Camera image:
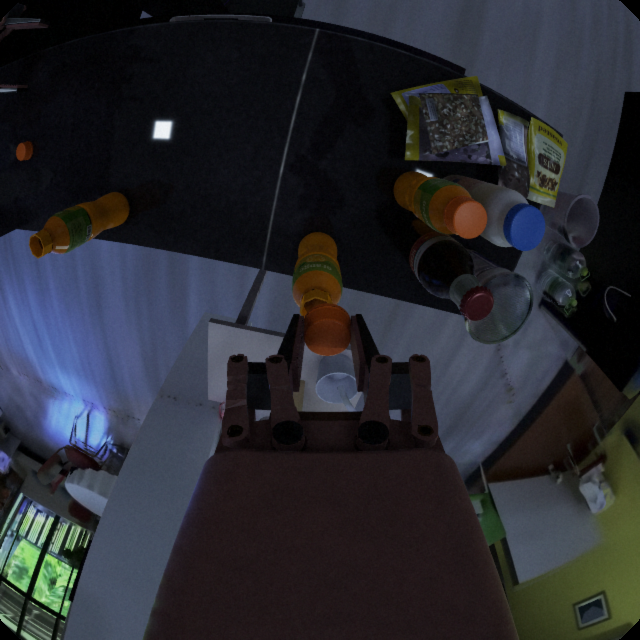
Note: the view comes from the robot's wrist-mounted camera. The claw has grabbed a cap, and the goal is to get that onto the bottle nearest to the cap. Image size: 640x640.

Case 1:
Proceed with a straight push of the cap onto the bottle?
Not yet. Swing the cap's back end 3° nearer to the camera, pivoting on its leading end. Move the cap 7.8 mm to the left and 10.7 mm further from the camera. Then slide it straight on.
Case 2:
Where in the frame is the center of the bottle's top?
(316, 311)
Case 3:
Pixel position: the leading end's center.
(327, 323)
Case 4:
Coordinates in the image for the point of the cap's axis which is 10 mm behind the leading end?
(327, 332)
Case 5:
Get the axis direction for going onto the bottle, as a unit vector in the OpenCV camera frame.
[0.00, -0.52, 0.85]
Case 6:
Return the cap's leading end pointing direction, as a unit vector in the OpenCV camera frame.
[0.00, -0.57, 0.82]
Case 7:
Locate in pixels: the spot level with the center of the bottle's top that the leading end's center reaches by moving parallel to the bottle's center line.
(326, 299)
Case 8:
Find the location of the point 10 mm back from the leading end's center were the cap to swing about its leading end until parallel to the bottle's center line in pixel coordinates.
(327, 331)
